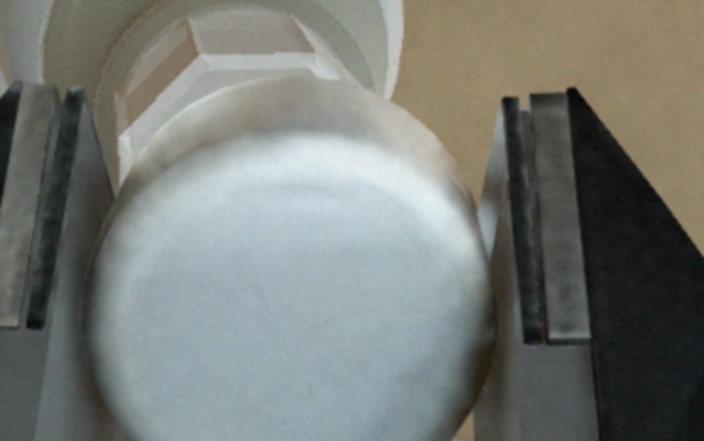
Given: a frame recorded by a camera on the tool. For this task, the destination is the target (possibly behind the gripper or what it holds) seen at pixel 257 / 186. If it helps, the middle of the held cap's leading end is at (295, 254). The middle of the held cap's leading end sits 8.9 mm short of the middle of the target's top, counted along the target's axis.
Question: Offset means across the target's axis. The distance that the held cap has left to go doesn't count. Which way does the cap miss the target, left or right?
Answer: right
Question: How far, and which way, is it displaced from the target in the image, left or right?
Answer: 1.1 mm right
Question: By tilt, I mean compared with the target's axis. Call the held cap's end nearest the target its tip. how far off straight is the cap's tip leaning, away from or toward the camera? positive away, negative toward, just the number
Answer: +7°
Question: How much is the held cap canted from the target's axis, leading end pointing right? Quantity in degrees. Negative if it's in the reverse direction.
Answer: 9
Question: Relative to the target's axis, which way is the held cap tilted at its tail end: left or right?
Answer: Left
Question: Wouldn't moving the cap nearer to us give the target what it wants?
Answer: Yes
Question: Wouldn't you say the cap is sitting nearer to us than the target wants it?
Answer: No
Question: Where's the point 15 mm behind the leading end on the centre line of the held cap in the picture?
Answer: (288, 325)
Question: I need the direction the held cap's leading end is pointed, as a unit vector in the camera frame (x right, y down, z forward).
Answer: [0.03, -0.35, 0.94]
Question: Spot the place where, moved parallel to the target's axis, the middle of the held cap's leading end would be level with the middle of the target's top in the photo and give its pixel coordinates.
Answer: (280, 215)
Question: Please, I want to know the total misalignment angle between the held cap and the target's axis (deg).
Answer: 12°
